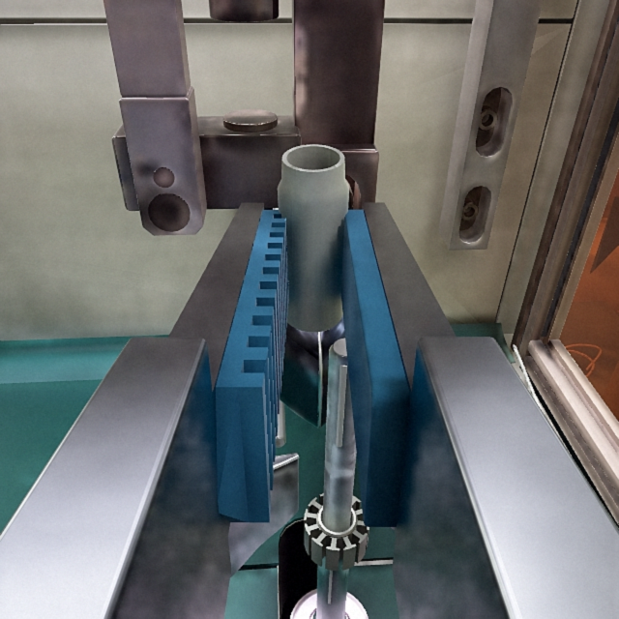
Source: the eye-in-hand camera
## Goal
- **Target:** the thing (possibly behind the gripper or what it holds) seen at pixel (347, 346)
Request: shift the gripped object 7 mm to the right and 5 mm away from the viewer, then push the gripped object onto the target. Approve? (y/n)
No. Swing the gripped object's tail end 6° away from the viewer, pivoting on its bottom. Then make that move, and push it straight on.
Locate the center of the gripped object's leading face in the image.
(313, 313)
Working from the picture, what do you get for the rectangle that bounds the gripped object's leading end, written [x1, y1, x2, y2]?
[283, 294, 342, 334]
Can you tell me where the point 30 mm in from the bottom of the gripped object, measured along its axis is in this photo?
(313, 160)
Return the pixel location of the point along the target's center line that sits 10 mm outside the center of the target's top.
(349, 306)
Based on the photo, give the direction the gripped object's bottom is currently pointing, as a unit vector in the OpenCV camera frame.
[0.00, 0.76, 0.65]
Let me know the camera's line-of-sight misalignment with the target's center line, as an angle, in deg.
51°
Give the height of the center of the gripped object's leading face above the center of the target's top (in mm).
12 mm
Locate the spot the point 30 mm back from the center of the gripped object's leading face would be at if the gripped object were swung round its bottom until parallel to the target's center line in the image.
(315, 153)
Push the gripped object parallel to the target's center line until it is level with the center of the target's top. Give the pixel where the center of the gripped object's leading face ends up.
(312, 361)
